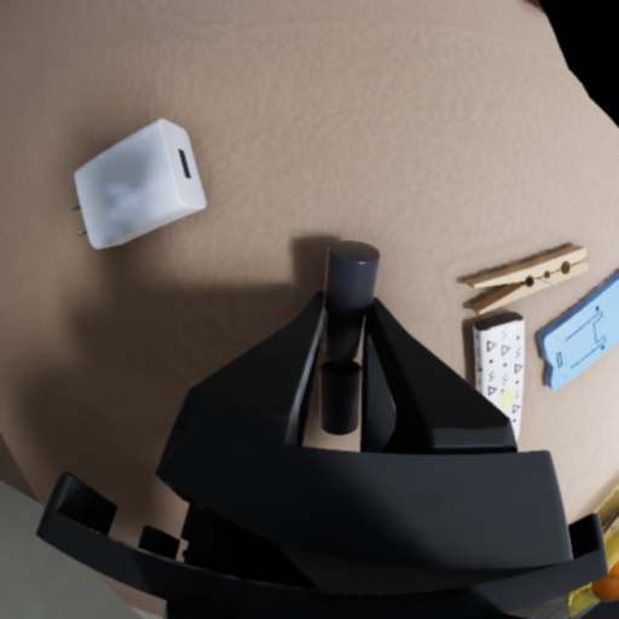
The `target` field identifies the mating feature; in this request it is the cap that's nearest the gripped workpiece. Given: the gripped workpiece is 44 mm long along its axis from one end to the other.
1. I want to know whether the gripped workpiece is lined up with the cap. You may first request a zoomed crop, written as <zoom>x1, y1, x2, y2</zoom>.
<zoom>230, 250, 420, 440</zoom>
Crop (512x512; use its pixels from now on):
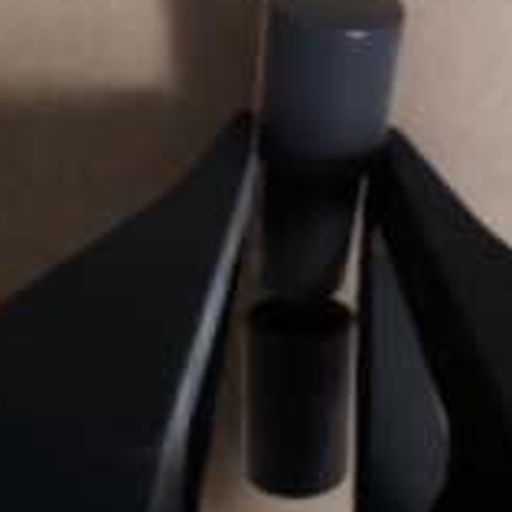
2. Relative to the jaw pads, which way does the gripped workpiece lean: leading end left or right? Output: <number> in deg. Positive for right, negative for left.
1
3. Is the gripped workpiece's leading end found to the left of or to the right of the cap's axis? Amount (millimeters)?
Right, 0.2 mm
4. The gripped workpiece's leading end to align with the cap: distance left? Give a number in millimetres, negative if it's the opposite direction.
0.2
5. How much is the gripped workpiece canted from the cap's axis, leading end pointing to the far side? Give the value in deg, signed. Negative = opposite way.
17
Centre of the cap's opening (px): (298, 315)
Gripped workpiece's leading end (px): (300, 271)
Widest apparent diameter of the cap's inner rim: 102 px
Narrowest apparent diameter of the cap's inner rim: 45 px
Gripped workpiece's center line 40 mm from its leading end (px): (333, 25)
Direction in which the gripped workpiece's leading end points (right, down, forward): [-0.05, 0.83, 0.56]
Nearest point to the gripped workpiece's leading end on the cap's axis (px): (298, 271)
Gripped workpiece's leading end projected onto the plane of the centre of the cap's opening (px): (299, 315)
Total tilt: 18 degrees
